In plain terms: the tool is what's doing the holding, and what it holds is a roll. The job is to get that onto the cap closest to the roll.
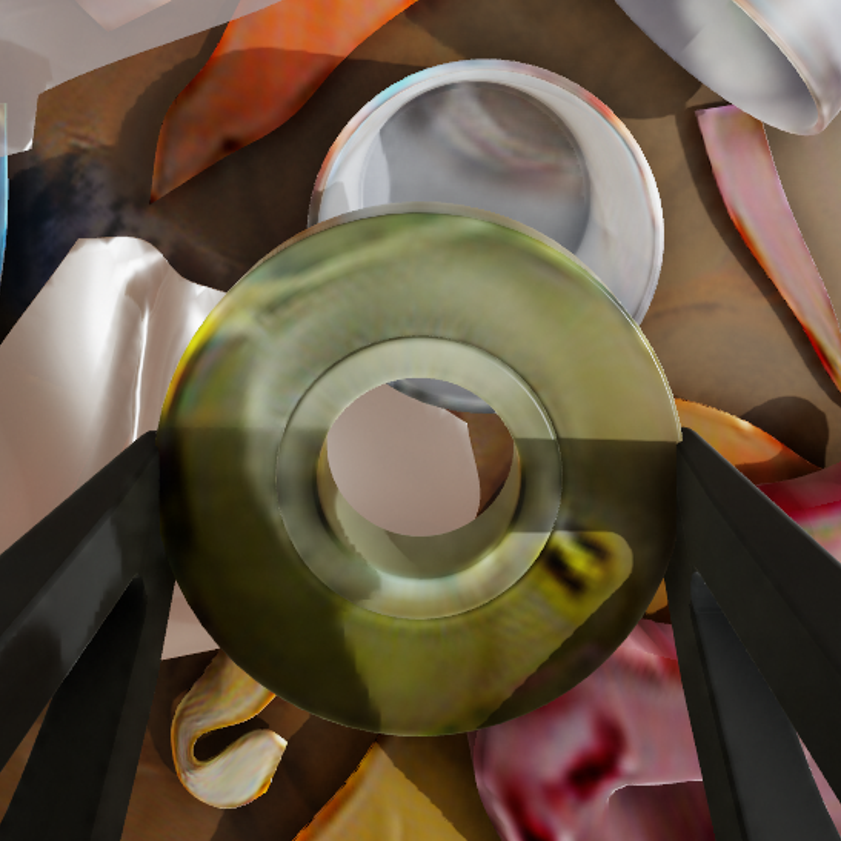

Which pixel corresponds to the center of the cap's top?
(485, 238)
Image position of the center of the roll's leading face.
(420, 443)
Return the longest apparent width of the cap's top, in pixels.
360 px
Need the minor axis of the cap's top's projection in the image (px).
351 px
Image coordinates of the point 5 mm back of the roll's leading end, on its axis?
(419, 460)
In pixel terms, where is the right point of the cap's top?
(667, 230)
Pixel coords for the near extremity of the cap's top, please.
(477, 56)
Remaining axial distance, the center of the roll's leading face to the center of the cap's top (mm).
Hard to tell from nearly end-on: about 1 to 14 mm. A look from the side would help.
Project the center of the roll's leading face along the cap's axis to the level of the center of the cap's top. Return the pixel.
(421, 430)
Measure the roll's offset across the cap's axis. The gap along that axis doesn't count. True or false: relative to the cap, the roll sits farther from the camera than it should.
True
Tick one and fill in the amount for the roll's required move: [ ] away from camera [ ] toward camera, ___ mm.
Toward camera, 23 mm
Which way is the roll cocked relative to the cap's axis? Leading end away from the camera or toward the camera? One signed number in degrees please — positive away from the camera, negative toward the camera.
0
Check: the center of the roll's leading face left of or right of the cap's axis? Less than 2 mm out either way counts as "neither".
left
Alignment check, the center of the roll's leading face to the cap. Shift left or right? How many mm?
right, 9 mm
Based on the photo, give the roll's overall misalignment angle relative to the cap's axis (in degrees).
1°
